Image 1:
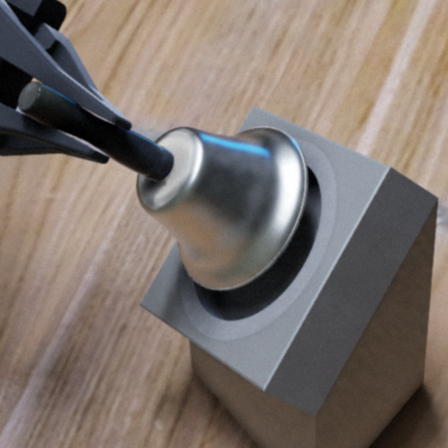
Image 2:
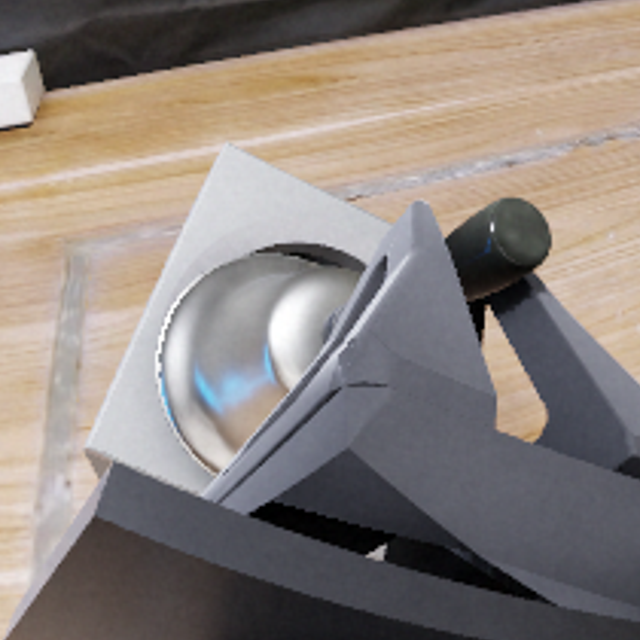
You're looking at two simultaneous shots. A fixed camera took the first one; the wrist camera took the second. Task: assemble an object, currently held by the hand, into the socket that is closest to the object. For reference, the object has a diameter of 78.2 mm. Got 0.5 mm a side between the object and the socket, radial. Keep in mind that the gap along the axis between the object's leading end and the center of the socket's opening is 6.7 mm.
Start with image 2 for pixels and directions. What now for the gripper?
Tilt the object's tail end 2.0° toward the bottom of the picture and 4.5° toward the viewer, pivoting on its leading end. Shift the object 0.6 mm toward the top of the picture and 13.1 mm away from the viewer. Then guide it straight in.
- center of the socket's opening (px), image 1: (255, 237)
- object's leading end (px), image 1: (243, 208)
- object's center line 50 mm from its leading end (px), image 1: (163, 166)
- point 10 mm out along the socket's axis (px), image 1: (239, 228)
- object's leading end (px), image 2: (281, 374)
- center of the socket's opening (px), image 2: (310, 359)
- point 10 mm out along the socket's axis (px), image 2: (320, 354)
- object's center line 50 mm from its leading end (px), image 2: (345, 337)
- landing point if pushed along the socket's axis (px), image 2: (275, 377)
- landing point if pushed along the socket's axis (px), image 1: (253, 214)

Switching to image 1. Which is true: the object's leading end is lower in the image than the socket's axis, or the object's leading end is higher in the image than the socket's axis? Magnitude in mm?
higher, 8.4 mm

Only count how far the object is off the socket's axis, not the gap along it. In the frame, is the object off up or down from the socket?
up
